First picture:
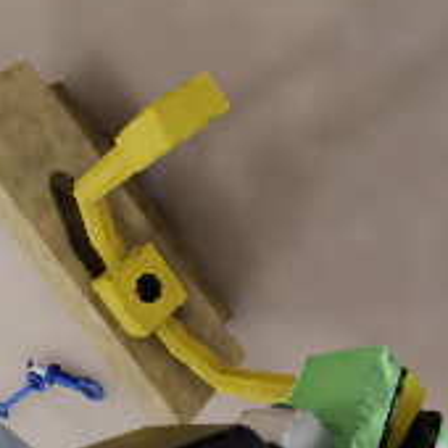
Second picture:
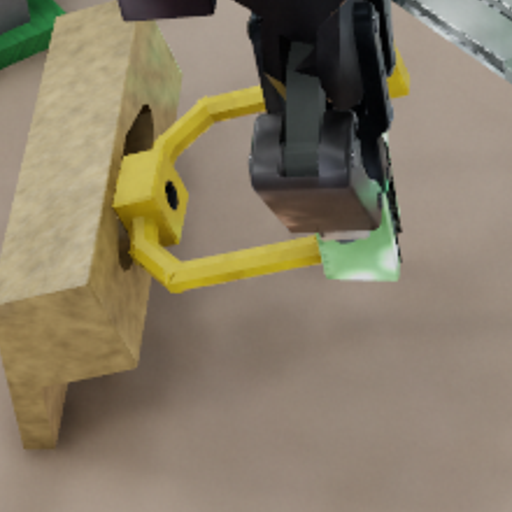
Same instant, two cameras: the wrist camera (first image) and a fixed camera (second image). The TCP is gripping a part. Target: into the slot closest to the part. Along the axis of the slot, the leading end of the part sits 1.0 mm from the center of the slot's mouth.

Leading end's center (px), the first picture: [132, 291]
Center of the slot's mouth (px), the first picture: [116, 256]
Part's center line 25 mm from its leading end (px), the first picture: [159, 286]
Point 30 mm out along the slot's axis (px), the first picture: [145, 243]
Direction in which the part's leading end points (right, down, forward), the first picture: [-0.45, 0.24, 0.86]
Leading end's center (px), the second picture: [129, 204]
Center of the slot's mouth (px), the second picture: [136, 184]
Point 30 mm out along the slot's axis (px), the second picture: [214, 165]
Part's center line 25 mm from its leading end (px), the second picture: [195, 190]
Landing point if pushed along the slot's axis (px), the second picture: [127, 205]
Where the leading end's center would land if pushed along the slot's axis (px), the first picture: [131, 291]
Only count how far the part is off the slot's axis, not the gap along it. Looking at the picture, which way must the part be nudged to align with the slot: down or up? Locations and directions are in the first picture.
Up
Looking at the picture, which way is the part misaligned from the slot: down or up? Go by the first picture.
Down
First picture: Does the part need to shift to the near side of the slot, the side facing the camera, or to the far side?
near
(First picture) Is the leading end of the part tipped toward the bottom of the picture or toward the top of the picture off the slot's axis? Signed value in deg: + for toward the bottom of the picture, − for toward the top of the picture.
-2
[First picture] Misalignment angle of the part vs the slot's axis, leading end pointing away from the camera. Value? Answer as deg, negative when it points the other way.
0
